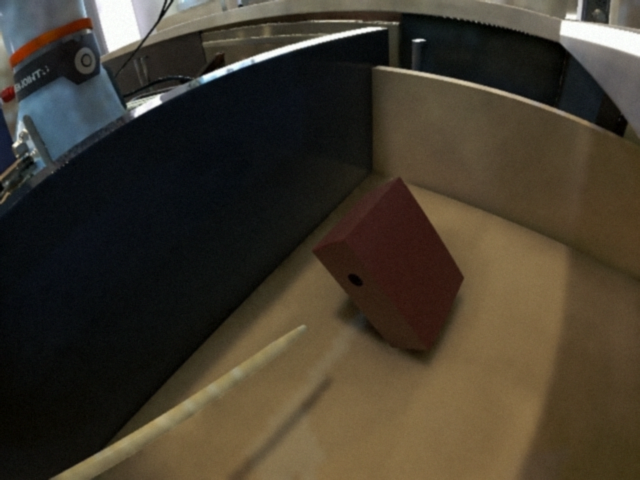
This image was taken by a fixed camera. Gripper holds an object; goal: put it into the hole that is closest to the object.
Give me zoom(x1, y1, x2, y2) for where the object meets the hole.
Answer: zoom(240, 210, 390, 360)
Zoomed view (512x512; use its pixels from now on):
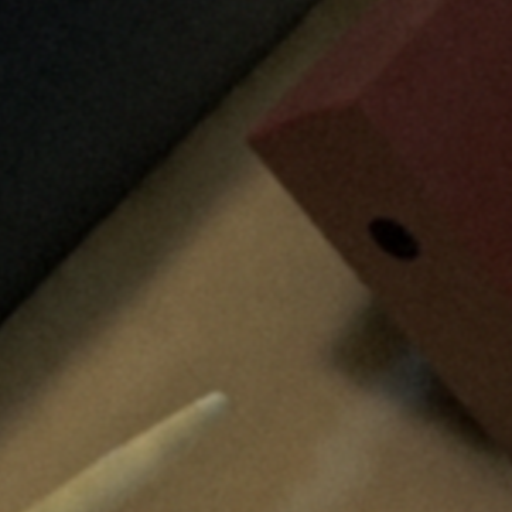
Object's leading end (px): (224, 398)
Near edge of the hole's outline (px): (403, 227)
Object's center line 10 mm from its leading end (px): (162, 444)
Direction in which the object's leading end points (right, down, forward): [0.67, -0.37, 0.64]
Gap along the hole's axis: 32.4 mm
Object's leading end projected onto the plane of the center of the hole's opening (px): (374, 216)
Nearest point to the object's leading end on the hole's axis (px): (247, 422)
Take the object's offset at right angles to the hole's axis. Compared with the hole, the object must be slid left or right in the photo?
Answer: Right
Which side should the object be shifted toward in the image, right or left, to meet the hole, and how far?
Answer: Right, 3.9 mm
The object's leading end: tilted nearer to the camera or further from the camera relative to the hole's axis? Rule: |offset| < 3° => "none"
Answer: Further
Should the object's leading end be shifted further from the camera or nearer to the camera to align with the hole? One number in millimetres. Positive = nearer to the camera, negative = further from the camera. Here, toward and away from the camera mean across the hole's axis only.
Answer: -1.5
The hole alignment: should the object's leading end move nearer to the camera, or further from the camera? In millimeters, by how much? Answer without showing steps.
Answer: Further, 1.5 mm
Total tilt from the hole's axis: 16.1°
